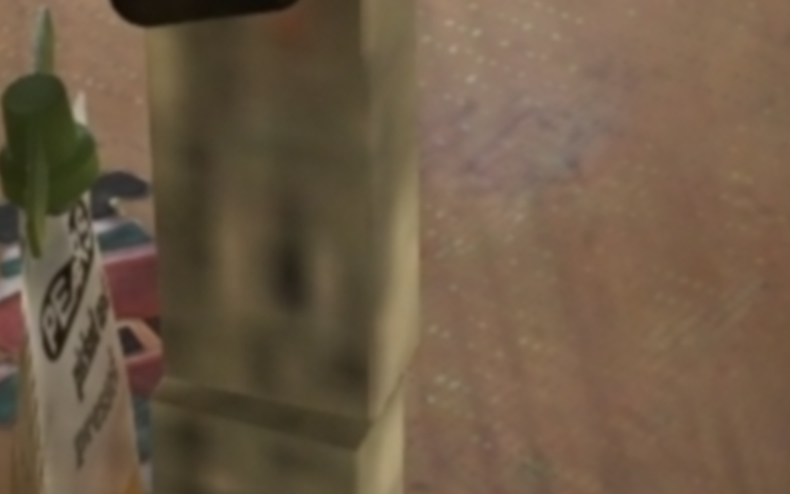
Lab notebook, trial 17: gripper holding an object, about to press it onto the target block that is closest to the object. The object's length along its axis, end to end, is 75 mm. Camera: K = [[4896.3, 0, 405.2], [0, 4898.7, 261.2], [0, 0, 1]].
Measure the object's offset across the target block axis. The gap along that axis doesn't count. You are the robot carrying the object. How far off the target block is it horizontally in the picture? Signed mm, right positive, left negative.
+1.7 mm
